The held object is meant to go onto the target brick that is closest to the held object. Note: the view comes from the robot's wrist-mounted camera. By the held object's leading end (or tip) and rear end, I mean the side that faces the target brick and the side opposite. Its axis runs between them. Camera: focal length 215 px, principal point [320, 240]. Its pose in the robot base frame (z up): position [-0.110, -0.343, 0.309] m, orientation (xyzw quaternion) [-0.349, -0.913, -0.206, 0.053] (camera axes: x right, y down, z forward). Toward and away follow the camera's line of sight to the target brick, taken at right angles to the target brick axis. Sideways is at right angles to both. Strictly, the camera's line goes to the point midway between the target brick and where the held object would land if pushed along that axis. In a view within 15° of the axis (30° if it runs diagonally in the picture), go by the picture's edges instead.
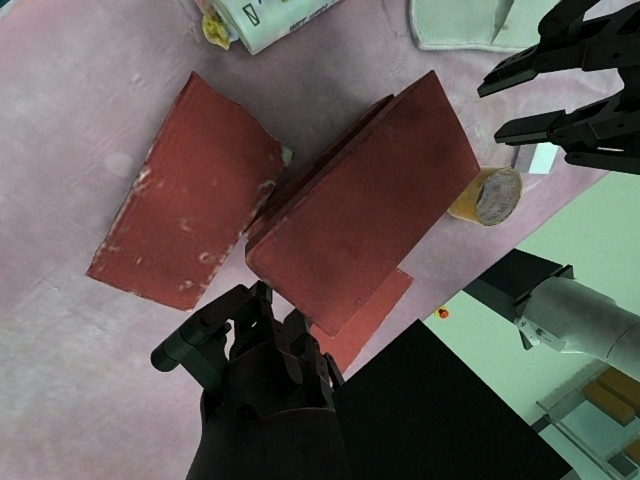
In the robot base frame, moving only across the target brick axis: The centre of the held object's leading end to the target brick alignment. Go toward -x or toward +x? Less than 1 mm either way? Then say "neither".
+x
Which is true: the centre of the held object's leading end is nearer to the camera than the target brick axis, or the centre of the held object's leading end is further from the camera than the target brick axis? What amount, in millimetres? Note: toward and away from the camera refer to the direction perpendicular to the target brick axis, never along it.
further, 5.6 mm
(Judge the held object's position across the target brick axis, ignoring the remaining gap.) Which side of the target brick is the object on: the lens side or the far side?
the far side
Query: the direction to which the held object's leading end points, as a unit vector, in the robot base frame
[0.19, 0.06, -0.98]
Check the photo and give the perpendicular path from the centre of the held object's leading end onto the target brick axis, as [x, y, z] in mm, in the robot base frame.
[3.6, -4.5, 0.0]
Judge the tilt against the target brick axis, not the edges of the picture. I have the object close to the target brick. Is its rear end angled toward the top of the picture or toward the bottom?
Top
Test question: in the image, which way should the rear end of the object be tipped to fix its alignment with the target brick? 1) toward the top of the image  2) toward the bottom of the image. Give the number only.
2
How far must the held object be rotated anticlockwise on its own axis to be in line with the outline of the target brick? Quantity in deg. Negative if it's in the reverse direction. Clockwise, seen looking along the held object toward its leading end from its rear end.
-1
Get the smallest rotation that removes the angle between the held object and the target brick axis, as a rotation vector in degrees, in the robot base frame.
[-4, 11, 0]
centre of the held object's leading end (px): [355, 206]
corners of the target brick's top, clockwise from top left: [237, 231], [394, 90], [436, 175], [303, 290]
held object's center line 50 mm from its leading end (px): [382, 207]
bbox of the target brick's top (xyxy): [237, 90, 436, 290]
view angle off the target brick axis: 23°
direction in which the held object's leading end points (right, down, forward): [-0.34, -0.17, 0.93]
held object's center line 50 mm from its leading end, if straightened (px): [376, 216]
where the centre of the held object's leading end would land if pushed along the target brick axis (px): [348, 202]
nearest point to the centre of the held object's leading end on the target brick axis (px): [351, 205]
